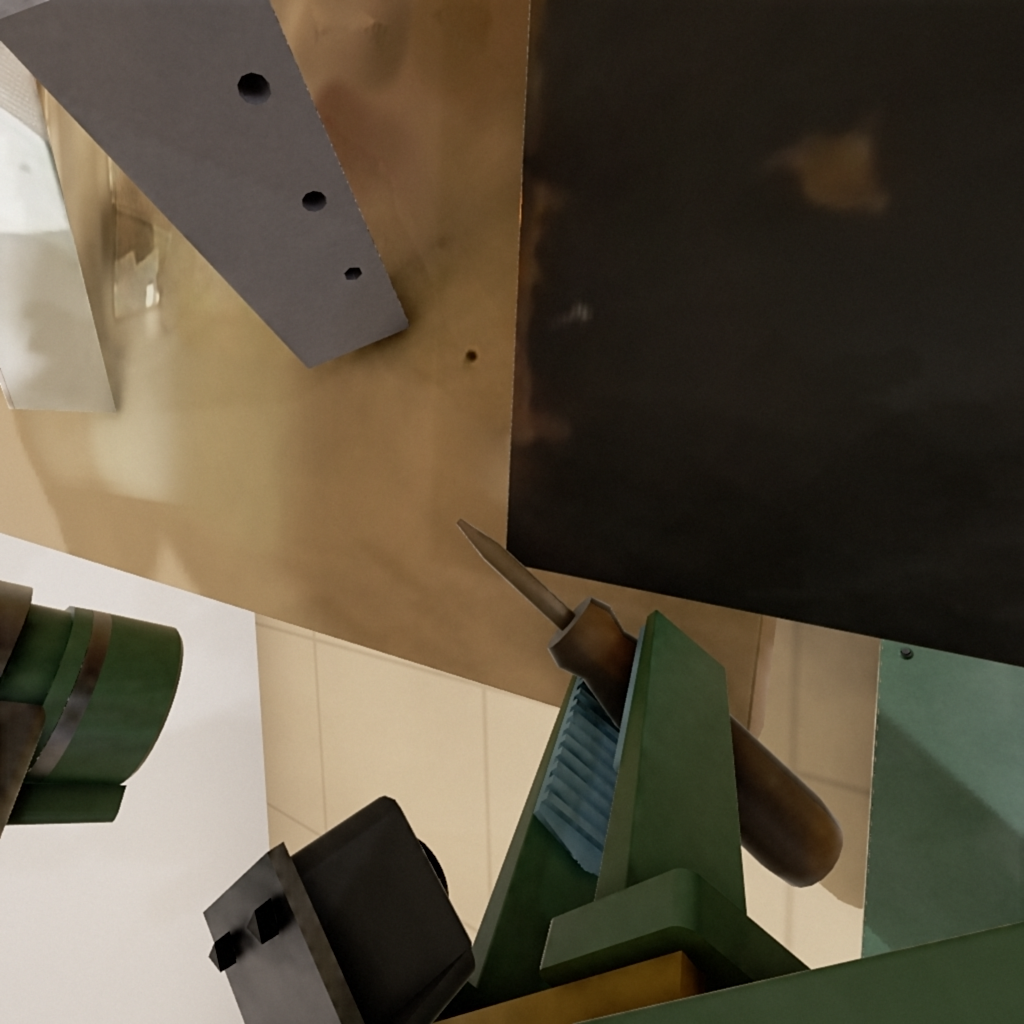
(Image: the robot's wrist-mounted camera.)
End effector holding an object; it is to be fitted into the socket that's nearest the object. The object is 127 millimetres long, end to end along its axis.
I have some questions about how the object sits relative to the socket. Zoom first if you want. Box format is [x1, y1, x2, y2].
[140, 110, 700, 670]
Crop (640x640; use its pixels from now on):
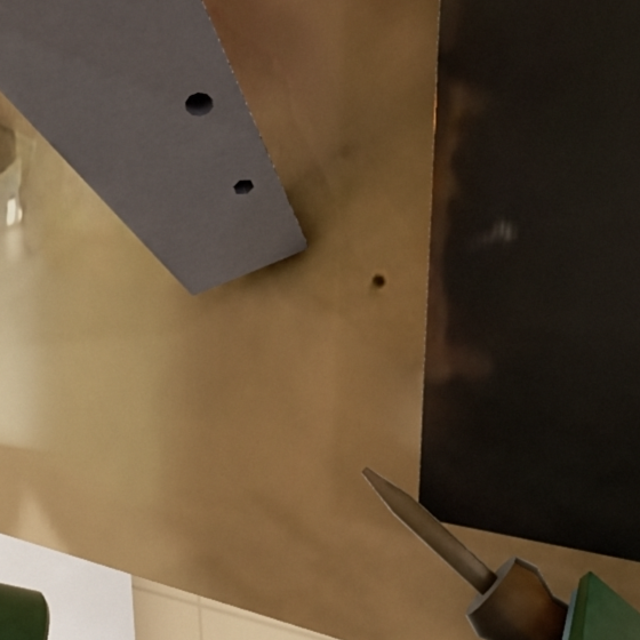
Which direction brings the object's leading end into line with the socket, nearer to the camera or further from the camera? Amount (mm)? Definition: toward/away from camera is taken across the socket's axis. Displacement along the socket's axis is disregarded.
7 mm nearer
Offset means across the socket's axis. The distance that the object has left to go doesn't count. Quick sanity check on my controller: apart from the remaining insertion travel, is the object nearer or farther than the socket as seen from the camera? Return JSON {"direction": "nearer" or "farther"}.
{"direction": "farther"}
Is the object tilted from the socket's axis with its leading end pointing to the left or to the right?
left
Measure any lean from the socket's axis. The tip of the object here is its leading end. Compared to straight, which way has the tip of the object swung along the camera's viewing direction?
Toward the camera
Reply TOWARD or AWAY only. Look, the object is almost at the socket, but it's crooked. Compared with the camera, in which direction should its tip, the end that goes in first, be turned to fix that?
AWAY
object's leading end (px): (364, 469)
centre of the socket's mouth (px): (199, 104)
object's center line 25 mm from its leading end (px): (441, 541)
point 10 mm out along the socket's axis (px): (212, 136)
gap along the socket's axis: 102 mm
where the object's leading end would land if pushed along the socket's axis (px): (217, 120)
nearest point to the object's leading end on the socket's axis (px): (350, 468)
